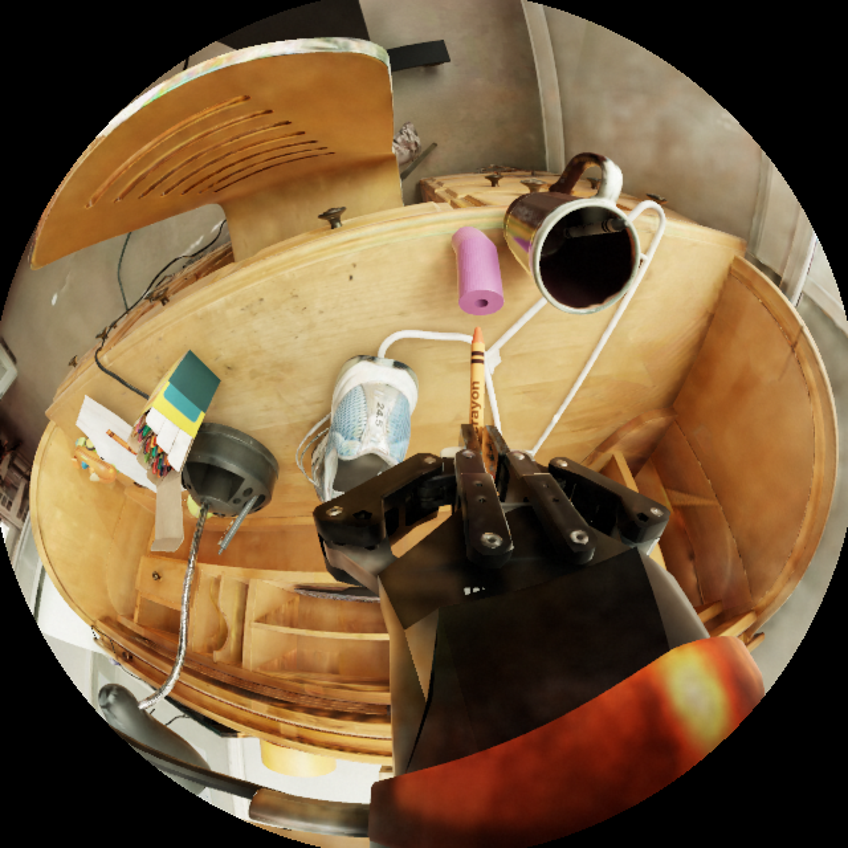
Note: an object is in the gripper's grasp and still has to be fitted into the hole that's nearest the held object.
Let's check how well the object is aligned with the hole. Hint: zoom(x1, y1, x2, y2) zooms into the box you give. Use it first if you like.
zoom(400, 260, 540, 400)
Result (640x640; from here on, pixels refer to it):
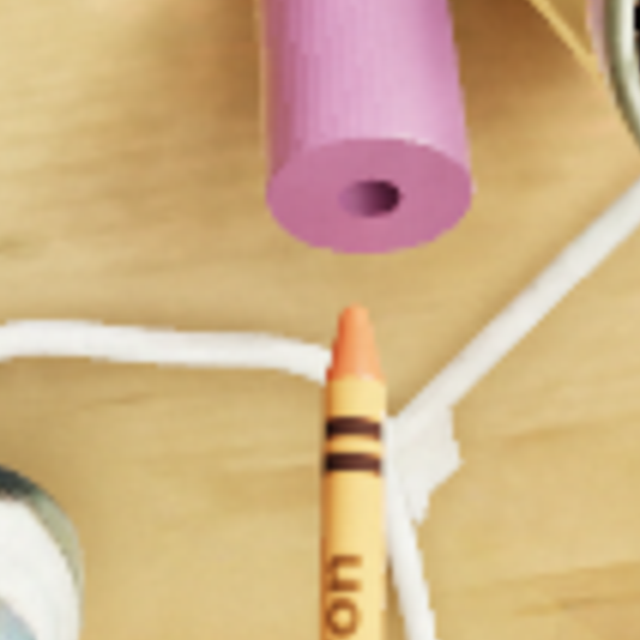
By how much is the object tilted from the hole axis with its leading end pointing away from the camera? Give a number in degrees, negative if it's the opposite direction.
-11
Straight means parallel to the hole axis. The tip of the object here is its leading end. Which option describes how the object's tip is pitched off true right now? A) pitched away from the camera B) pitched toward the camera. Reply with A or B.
B
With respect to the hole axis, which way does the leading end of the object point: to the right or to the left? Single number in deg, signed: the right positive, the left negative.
3
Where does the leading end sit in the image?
x=354, y=307
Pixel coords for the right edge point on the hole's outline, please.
x=402, y=197
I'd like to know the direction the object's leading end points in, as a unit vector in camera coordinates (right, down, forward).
[0.04, -1.00, 0.02]
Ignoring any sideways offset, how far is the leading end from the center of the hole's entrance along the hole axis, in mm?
18 mm
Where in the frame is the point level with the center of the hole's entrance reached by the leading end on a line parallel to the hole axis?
x=347, y=200
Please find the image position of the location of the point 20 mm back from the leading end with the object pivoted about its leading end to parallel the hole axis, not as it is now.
x=361, y=441
